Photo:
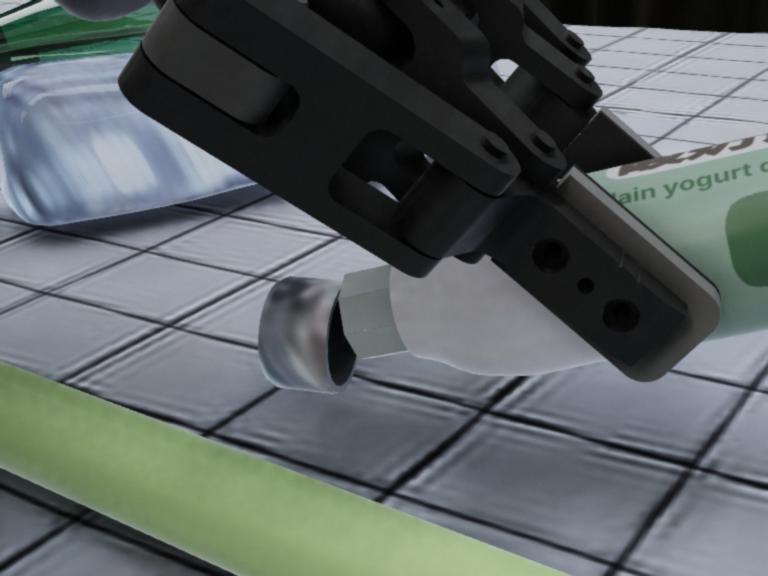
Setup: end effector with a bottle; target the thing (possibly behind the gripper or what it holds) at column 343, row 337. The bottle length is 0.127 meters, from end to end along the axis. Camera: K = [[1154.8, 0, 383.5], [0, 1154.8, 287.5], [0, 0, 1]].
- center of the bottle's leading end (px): [358, 316]
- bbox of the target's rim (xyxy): [327, 289, 358, 385]
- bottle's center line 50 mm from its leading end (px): [581, 271]
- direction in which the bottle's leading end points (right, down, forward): [-0.91, 0.19, 0.36]
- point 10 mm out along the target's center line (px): [387, 342]
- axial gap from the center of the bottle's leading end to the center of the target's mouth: 3.8 mm
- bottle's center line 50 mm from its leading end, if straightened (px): [588, 338]
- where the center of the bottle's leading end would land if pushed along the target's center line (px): [342, 315]
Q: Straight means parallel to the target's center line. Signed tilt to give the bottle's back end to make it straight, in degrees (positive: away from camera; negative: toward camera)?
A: +6.6°
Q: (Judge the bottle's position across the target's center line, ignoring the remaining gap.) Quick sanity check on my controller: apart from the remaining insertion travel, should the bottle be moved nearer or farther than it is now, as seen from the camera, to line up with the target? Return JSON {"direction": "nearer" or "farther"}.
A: {"direction": "farther"}
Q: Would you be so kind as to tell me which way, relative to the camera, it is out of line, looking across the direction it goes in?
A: Toward the camera
